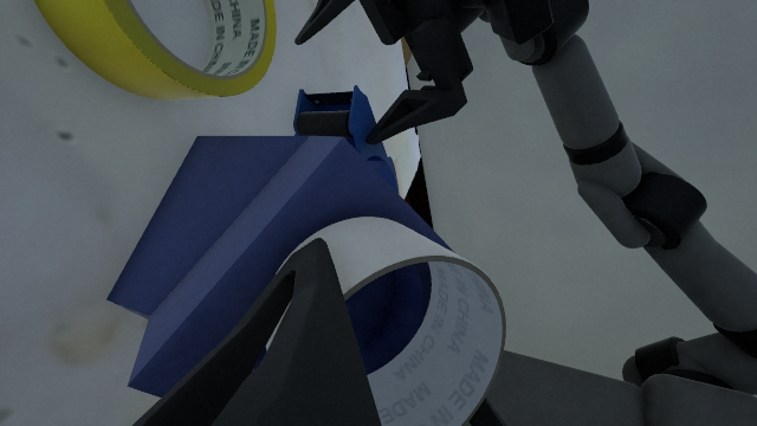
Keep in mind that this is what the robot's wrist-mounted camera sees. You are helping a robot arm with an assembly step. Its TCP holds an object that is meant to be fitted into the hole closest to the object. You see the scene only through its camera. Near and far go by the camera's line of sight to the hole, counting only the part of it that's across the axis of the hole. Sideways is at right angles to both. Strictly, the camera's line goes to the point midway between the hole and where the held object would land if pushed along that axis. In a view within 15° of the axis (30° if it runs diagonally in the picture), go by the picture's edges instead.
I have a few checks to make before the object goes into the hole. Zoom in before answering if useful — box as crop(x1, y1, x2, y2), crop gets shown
crop(180, 36, 570, 426)
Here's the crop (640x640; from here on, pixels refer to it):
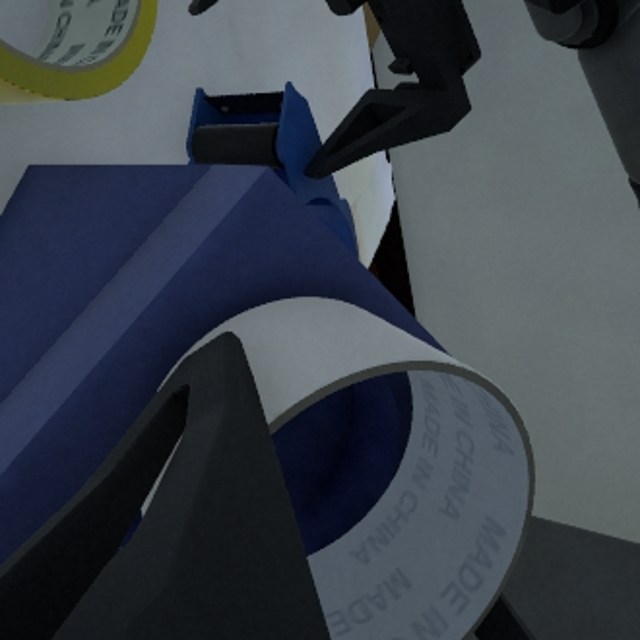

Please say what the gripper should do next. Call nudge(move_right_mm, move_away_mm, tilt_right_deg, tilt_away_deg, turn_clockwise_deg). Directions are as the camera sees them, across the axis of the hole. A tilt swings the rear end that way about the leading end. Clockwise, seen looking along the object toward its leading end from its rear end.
nudge(-9.1, 6.4, 2, 0, 0)

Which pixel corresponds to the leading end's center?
(293, 442)

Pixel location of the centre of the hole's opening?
(274, 473)

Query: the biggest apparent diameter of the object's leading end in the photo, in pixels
311

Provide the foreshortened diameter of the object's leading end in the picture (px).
247

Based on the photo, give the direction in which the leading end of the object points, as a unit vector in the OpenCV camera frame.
[-0.42, -0.23, 0.87]

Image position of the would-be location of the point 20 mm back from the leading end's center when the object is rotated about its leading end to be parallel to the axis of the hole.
(327, 481)

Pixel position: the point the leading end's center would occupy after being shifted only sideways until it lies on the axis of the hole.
(279, 480)
